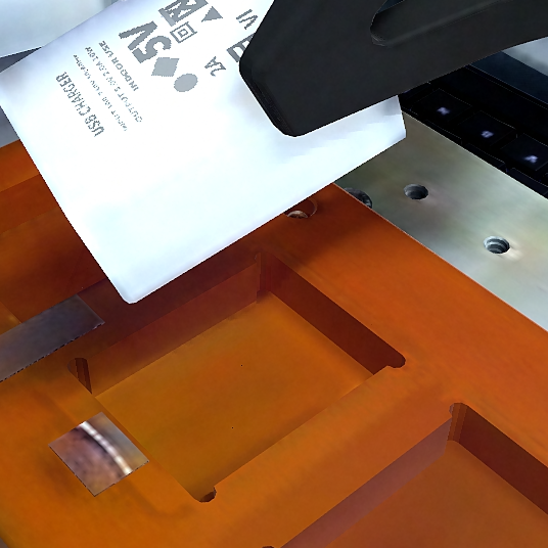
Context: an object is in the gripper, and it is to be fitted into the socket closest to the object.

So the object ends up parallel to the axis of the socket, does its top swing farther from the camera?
yes
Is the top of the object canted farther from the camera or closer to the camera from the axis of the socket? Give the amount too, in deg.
closer, 12 degrees
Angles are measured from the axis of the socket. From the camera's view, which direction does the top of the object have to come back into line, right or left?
Right
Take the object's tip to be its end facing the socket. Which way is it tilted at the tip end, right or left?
right
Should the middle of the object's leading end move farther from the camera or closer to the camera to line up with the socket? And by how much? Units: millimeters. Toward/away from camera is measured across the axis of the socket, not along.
closer, 4.0 mm
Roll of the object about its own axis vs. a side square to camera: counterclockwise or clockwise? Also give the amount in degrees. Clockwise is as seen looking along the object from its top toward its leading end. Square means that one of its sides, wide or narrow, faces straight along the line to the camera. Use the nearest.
counterclockwise, 10 degrees
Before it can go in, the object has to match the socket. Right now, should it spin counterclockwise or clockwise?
counterclockwise
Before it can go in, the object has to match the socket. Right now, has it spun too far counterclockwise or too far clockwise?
clockwise
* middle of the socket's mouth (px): (237, 363)
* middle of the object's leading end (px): (219, 159)
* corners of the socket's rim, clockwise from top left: (62, 365), (266, 248), (410, 360), (200, 507)
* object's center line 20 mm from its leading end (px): (177, 64)
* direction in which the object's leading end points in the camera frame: [0.24, 0.53, 0.81]
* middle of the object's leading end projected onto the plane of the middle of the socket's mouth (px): (222, 346)
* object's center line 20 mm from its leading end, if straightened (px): (217, 41)
